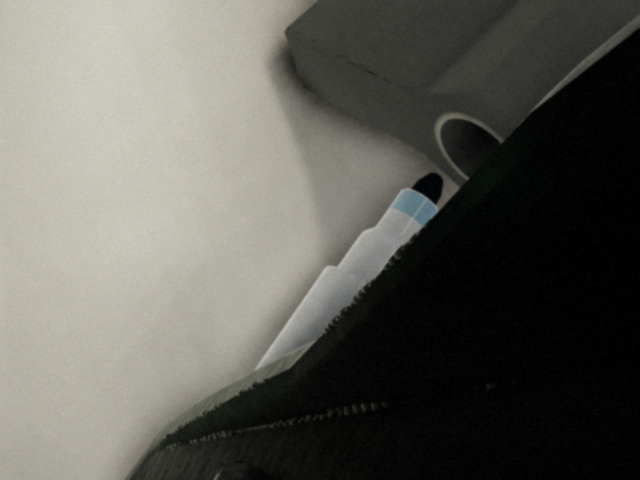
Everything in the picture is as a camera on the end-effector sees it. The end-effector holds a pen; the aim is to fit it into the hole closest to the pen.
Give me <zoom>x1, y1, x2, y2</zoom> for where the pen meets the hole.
<zoom>300, 20, 630, 350</zoom>
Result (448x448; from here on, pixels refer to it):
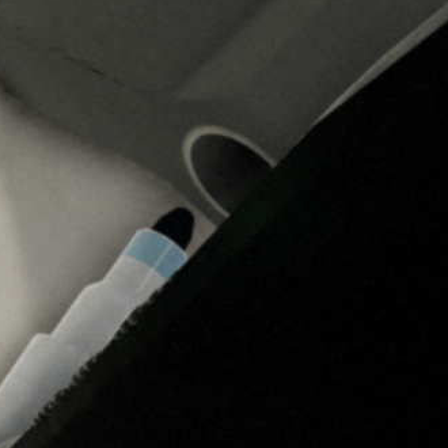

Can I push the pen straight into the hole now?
No. Tilt the pen's rear end 9° left and 5° closer to the camera, pivoting on its leading end. Shift the pen 2 mm right and 3 mm closer to the camera. Then push it straight in.
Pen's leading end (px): [187, 211]
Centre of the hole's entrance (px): [241, 184]
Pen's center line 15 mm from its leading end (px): [90, 354]
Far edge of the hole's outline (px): [219, 205]
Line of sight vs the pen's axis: 69°
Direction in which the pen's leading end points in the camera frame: [0.56, -0.80, 0.21]
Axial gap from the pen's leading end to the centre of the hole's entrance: 4 mm
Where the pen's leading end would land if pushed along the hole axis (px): [213, 184]
